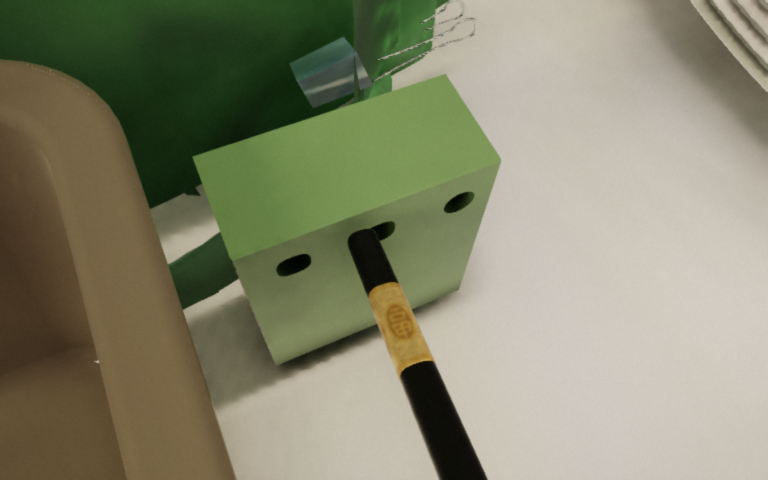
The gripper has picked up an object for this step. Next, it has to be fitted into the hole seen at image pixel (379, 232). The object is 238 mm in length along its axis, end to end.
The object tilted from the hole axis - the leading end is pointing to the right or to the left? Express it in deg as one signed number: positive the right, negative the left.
2
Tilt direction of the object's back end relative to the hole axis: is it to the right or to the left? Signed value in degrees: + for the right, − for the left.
-2
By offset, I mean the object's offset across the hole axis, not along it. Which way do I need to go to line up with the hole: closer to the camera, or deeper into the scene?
Deeper into the scene.
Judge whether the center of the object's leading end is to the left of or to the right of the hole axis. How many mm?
Left, 4.2 mm
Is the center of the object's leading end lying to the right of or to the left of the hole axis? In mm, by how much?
Left, 4.2 mm
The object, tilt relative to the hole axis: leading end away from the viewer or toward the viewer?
Away
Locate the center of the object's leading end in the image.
[361, 238]
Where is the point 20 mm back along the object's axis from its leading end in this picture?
[389, 304]
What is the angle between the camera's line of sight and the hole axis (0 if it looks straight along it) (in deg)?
64°
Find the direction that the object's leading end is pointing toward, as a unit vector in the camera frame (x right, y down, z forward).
[-0.30, -0.65, 0.70]
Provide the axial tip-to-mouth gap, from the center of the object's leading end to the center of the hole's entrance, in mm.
4.1 mm
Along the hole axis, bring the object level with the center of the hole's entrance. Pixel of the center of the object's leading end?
[354, 224]
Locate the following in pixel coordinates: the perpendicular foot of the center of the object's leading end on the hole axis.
[386, 247]
